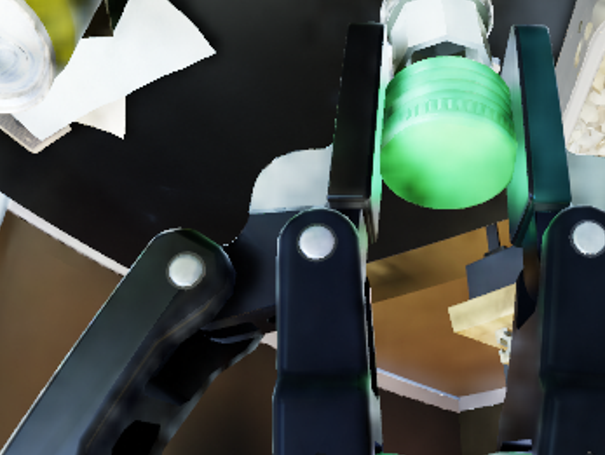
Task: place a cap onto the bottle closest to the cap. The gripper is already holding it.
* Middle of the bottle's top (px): (444, 73)
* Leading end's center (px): (446, 104)
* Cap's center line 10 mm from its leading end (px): (447, 140)
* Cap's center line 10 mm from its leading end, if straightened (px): (451, 144)
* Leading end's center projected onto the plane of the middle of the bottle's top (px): (443, 80)
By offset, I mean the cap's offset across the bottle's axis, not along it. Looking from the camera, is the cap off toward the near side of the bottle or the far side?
Far side
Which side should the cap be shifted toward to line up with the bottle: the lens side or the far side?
the lens side
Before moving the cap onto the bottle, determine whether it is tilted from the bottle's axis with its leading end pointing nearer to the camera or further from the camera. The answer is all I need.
Further
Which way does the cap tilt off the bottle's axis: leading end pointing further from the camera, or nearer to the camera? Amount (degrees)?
Further, 7°
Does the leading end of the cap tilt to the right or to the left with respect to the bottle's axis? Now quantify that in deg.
Right, 3°
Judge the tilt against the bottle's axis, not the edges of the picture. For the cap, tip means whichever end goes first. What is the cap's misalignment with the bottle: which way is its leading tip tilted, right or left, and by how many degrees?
Right, 3 degrees
